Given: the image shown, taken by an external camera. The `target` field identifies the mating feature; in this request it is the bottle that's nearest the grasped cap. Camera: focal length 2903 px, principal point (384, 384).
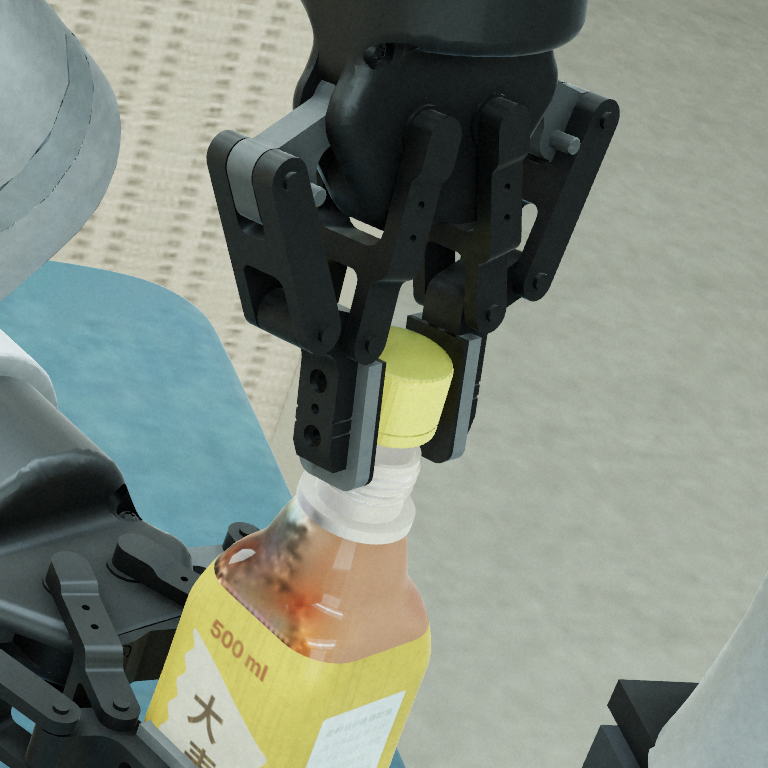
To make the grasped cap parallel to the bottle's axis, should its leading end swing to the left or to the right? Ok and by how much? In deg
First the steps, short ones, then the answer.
Leading end at (380, 417)
20 mm back along its center line: (399, 356)
If it were straight, that would be at (402, 357)
The difference has a component of 3.2 px to the left
At about 3.71 px/mm, that's 3.2 / 3.71 = 0.9 mm
Its tail end leans asin(0.9 / 20) = 3° that way, so its leading end points to the right
Answer: left, 3 degrees
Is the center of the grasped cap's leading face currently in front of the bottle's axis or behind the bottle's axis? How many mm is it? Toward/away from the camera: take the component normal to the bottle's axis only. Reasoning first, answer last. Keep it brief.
Leading end at (380, 417), bottle at (378, 441)
Gap along the axis ≈ 6.8 mm
Pushed straight on, it lands at (373, 437)
Its miss has a component of 1.9 px away from the viewer
Scale that way ≈ 1.88 px/mm
Offset = 1.9 / 1.88 = 1.0 mm
Answer: behind, 1.0 mm
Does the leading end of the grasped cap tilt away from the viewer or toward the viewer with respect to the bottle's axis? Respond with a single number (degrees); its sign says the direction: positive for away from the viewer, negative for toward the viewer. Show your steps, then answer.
If it were straight, the grasped cap would be seen about 60° from end-on
It's seen about 60° from end-on
Its tail end leans 60 - 60 = 0°
Answer: 0
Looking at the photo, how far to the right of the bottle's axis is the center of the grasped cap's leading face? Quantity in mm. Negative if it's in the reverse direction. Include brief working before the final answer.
Leading end at (380, 417), bottle at (378, 441)
Gap along the axis ≈ 6.8 mm
Pushed straight on, it lands at (373, 437)
Its miss has a component of 6.3 px to the left
Scale that way ≈ 3.66 px/mm
Offset = 6.3 / 3.66 = 1.7 mm
Answer: -1.7
